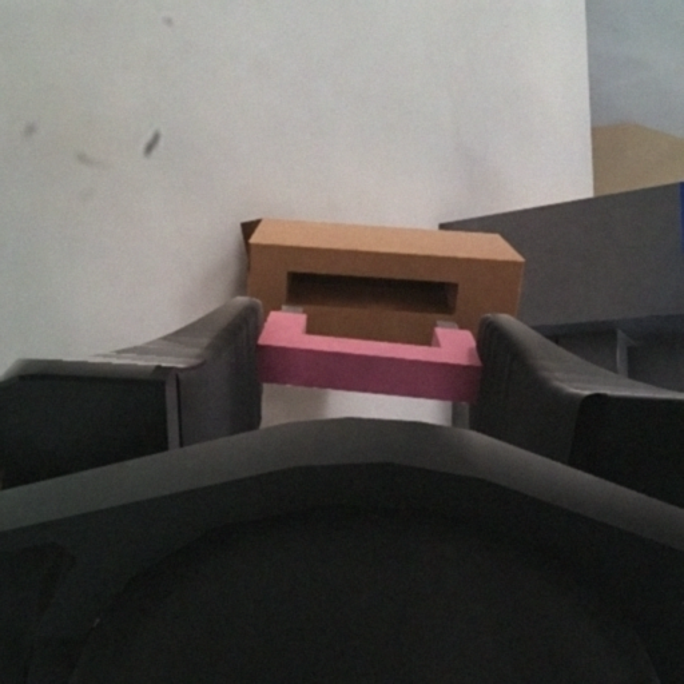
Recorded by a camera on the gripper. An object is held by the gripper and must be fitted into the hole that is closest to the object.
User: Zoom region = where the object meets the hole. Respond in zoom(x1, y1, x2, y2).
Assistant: zoom(150, 230, 480, 560)
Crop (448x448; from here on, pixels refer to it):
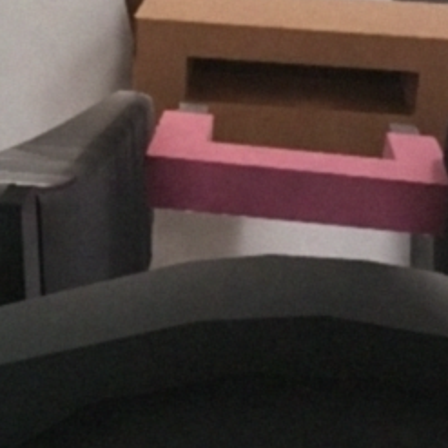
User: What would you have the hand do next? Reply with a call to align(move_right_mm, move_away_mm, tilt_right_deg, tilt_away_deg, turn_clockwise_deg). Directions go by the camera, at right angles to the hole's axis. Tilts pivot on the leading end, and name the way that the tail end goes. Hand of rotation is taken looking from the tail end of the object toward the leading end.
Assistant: align(1.7, -1.5, 1, 2, -2)
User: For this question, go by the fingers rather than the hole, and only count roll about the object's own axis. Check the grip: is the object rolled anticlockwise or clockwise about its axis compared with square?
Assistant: Clockwise
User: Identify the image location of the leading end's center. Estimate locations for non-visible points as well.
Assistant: (296, 120)
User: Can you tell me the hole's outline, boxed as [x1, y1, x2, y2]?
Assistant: [184, 56, 419, 115]
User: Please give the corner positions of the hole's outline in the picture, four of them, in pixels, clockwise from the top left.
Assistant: (186, 56), (419, 72), (414, 115), (184, 100)
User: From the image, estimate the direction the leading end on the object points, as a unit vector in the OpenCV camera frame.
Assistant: [0.02, -0.30, 0.95]
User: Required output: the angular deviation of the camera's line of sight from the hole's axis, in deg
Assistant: 15
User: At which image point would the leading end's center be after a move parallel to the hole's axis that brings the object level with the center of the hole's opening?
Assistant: (293, 95)
